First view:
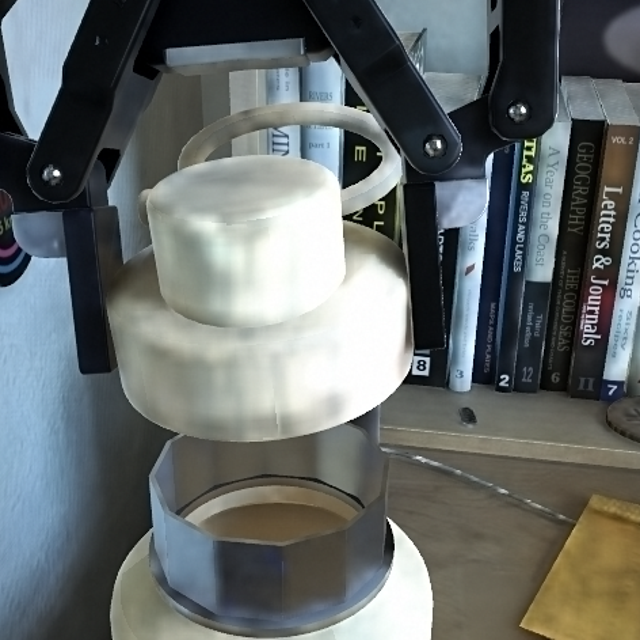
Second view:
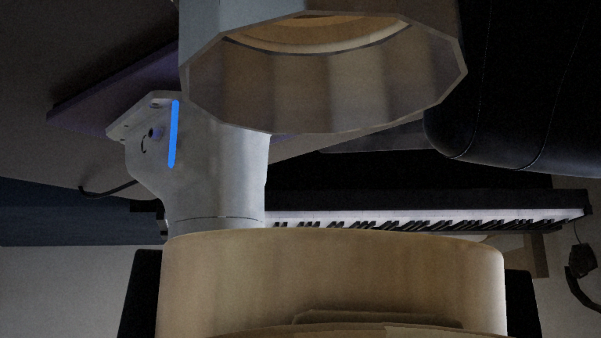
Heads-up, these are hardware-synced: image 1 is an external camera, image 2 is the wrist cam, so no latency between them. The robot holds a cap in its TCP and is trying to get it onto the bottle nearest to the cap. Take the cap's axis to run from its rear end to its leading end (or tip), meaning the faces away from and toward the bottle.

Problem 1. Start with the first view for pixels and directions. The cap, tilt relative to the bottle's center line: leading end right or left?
Right
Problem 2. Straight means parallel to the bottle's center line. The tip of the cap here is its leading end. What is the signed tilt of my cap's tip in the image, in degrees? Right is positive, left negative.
5°
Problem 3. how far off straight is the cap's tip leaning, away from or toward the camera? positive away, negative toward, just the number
+2°
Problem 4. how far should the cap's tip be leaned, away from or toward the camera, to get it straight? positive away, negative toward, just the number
-2°
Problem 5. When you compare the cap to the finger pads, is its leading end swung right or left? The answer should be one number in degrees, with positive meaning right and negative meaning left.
-1
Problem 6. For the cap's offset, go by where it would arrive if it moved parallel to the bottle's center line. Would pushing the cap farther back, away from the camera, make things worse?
No
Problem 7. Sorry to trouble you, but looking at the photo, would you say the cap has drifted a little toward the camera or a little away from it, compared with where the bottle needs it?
toward
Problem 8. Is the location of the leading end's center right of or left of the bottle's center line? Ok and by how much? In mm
0 mm
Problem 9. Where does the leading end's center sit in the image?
(268, 359)
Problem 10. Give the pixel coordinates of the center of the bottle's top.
(272, 468)
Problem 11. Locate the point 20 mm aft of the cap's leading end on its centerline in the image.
(260, 285)
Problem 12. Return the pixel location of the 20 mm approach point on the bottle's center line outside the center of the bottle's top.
(271, 403)
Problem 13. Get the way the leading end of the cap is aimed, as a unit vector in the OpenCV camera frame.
[0.06, 0.88, 0.47]
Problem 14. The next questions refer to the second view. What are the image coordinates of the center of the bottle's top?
(322, 86)
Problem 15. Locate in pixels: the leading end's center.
(330, 251)
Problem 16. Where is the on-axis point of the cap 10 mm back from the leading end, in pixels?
(329, 299)
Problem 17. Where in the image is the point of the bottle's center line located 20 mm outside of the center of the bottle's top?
(327, 172)
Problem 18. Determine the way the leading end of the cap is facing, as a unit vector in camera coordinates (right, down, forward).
[0.04, -0.97, 0.25]
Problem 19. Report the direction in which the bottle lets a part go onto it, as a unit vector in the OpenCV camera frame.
[-0.04, -0.96, 0.28]
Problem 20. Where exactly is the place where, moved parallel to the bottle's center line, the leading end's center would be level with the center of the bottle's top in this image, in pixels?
(321, 96)
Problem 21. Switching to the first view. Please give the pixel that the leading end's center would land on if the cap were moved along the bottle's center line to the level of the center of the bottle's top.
(271, 481)
